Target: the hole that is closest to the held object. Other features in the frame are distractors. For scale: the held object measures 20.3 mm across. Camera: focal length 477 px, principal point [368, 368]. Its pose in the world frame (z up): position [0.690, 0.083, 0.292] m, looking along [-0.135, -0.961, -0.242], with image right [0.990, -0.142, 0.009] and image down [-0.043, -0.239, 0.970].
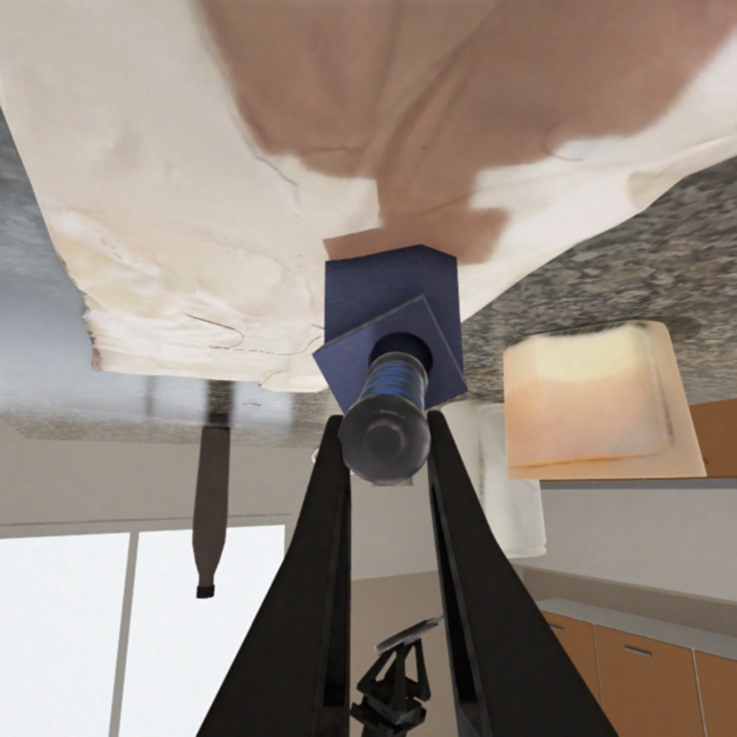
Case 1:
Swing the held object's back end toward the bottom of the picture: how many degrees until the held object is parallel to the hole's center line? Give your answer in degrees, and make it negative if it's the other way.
1

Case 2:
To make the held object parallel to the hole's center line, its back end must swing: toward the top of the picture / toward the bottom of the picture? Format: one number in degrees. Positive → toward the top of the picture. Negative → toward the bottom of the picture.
-1

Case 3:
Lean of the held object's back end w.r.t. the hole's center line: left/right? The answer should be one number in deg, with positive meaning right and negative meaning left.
1

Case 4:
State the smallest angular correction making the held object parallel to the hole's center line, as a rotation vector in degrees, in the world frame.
[1, 0, 1]

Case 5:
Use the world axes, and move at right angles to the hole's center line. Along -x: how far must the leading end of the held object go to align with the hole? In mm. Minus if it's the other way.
-0.3

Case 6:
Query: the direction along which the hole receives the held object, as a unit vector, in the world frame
[0.00, -0.89, -0.45]

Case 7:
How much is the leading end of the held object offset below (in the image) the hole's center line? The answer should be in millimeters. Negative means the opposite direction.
2.2
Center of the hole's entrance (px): [400, 364]
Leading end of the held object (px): [396, 381]
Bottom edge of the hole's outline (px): [399, 395]
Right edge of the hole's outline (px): [433, 364]
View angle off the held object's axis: 14°
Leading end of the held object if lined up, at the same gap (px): [397, 375]
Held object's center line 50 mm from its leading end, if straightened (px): [383, 434]
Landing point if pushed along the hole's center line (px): [399, 369]
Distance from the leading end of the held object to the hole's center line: 2.2 mm
